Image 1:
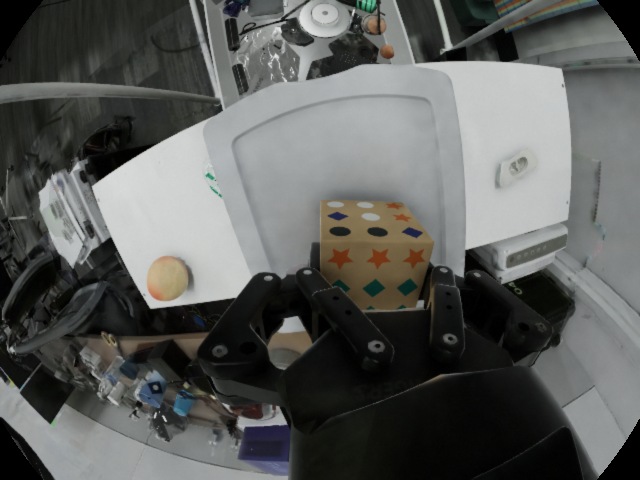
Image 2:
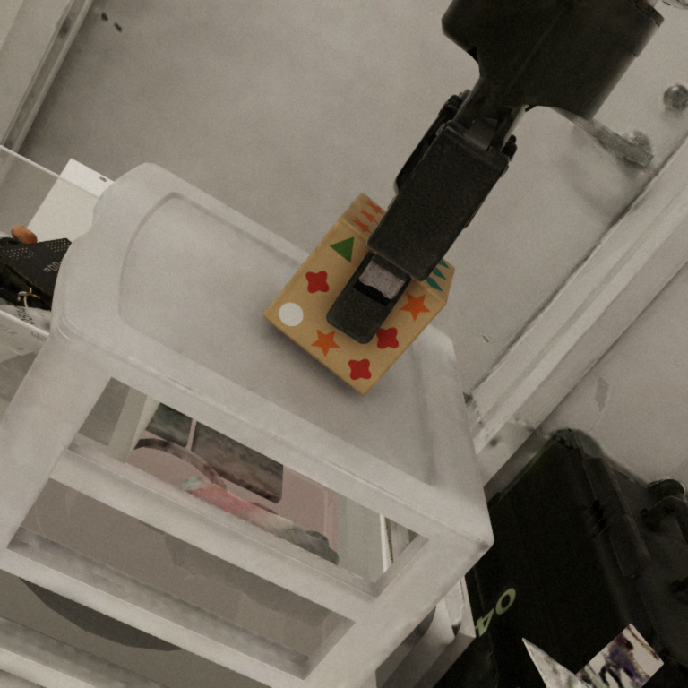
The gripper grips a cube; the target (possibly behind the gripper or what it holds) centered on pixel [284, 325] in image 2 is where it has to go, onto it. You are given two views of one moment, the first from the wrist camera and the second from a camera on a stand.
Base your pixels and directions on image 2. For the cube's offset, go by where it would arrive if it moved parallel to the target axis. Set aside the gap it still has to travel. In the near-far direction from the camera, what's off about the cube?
It's too far from the camera.

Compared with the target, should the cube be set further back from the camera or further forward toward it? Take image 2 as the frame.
Further forward

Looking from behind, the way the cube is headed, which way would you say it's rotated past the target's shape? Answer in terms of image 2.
Clockwise.

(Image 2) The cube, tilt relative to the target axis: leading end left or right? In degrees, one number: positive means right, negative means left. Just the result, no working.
-4

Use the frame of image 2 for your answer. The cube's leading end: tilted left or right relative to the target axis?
Left

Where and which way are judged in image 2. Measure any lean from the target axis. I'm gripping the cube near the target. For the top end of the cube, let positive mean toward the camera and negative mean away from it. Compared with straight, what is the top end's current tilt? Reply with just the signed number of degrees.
-3

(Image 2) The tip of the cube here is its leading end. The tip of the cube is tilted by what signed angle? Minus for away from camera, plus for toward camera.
+3°
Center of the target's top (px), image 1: (351, 211)
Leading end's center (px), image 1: (359, 237)
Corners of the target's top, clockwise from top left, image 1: (228, 130), (427, 87), (443, 281), (288, 310)
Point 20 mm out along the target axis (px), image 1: (353, 221)
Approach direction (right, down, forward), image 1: [0.04, -0.41, 0.91]
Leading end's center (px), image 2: (324, 336)
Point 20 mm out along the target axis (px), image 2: (307, 292)
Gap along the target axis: 3.8 mm
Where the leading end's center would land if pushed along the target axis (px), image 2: (320, 342)
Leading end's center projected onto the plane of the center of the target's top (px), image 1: (359, 235)
